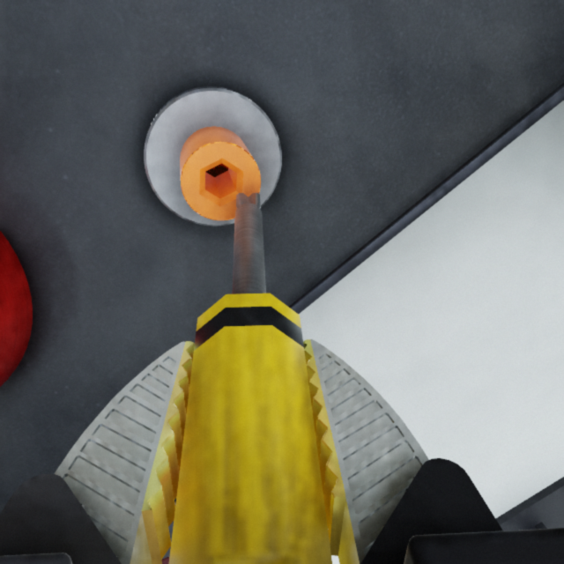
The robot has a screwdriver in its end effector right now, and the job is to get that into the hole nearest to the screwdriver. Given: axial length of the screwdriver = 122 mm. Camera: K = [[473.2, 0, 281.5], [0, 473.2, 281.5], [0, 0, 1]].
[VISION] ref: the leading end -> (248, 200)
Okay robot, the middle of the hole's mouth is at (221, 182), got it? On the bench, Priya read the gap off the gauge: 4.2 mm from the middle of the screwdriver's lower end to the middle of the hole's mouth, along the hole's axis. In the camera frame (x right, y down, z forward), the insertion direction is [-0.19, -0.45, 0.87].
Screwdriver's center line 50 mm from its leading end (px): (249, 291)
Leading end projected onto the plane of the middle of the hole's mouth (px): (246, 196)
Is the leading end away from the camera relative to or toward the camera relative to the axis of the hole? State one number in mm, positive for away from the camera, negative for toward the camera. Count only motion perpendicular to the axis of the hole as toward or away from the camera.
7.9
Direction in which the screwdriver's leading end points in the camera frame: [-0.06, -0.62, 0.78]
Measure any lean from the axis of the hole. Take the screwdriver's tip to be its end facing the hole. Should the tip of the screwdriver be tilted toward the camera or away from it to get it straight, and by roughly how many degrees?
Away from the camera, 8.2°
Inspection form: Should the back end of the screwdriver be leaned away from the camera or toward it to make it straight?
The back end should be leaned 8.2° toward the camera.
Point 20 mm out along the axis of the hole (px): (226, 200)
